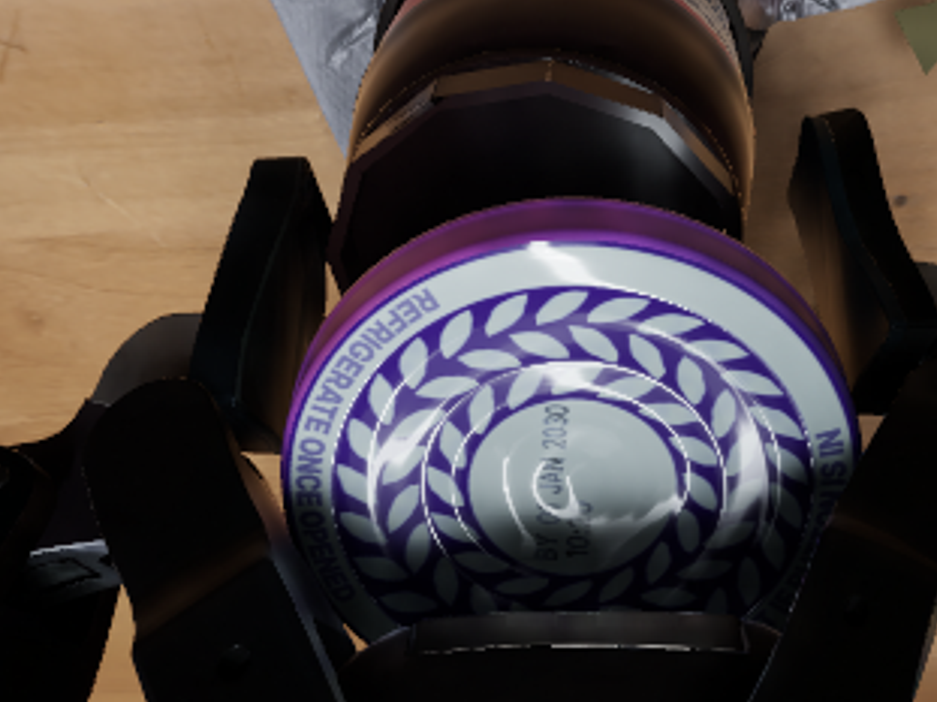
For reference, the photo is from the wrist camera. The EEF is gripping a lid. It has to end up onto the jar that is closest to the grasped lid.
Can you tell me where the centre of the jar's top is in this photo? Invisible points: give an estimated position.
(534,272)

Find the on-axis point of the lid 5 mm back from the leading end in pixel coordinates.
(572,481)

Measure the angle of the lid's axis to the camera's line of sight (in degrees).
38 degrees

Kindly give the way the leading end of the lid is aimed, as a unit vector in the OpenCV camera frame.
[-0.01, -0.32, 0.95]

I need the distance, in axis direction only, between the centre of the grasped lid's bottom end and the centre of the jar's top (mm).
27.5 mm

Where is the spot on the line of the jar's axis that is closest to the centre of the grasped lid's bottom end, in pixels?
(515,410)

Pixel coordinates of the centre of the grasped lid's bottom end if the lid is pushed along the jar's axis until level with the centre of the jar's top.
(580,310)

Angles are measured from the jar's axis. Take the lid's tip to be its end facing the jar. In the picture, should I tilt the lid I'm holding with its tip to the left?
No

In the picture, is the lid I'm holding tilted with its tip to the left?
Yes

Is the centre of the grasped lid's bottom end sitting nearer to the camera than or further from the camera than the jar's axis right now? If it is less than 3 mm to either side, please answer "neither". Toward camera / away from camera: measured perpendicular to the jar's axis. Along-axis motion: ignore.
Further

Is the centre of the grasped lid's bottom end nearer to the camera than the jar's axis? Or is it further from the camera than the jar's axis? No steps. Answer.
Further

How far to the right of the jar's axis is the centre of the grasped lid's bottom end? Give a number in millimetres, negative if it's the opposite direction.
7.1

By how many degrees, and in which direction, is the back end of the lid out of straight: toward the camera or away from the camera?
8°, toward the camera

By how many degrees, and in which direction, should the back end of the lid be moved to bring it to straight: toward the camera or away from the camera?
8°, away from the camera
